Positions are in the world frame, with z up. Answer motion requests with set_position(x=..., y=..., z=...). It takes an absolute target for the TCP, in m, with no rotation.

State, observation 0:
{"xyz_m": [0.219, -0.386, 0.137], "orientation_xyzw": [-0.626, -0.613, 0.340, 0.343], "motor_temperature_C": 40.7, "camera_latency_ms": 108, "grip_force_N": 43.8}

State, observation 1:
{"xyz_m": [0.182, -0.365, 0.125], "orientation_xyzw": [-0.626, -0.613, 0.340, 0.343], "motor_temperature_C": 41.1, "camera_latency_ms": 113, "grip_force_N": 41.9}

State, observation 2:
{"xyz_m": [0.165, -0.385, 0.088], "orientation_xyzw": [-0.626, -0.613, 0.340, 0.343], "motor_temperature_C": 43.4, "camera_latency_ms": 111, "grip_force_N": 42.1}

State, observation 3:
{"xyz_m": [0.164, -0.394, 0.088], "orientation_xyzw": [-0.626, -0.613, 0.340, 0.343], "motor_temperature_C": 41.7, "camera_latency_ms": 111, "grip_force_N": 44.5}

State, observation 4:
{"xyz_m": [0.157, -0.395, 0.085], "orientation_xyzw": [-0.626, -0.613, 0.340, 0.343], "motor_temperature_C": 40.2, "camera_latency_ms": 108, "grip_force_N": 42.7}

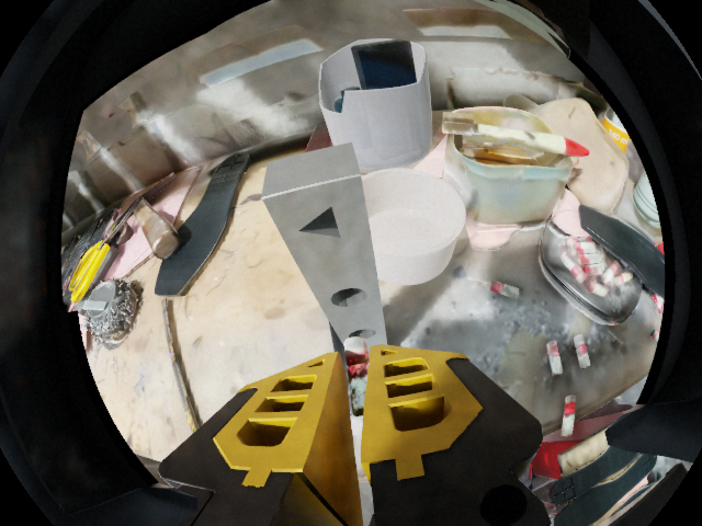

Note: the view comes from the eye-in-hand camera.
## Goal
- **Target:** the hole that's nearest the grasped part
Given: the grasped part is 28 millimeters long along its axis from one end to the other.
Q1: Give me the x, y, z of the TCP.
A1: [0.157, -0.395, 0.085]

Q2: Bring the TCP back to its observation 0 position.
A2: set_position(x=0.219, y=-0.386, z=0.137)

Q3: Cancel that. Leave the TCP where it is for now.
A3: set_position(x=0.157, y=-0.395, z=0.085)
